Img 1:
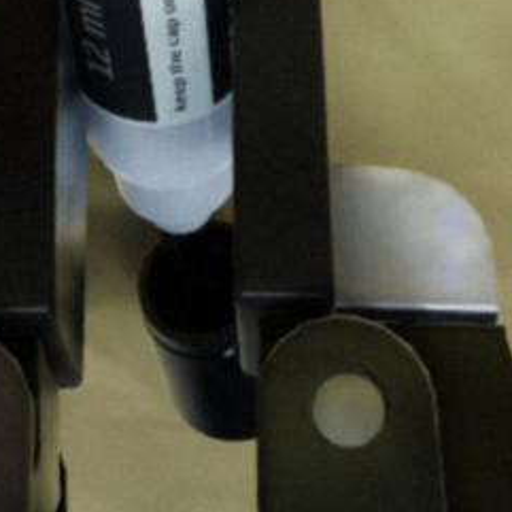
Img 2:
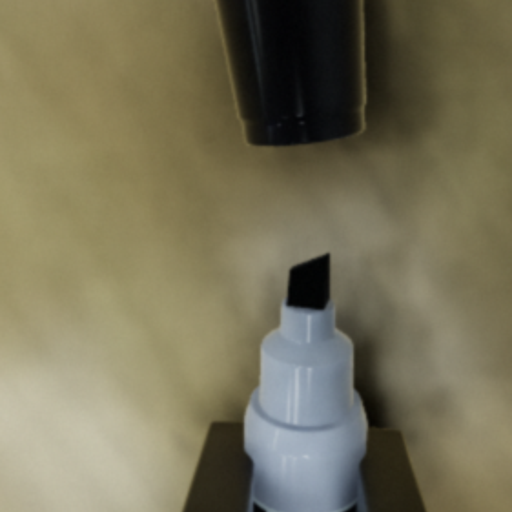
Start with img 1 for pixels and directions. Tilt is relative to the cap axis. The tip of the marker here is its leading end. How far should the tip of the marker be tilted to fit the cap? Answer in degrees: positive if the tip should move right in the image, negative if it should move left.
+8°

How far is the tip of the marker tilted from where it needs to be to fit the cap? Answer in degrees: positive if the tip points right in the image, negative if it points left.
-8°

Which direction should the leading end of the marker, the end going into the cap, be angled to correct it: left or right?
right

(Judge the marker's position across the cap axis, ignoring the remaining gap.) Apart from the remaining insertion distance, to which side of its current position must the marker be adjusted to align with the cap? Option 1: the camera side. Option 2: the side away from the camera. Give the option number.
2
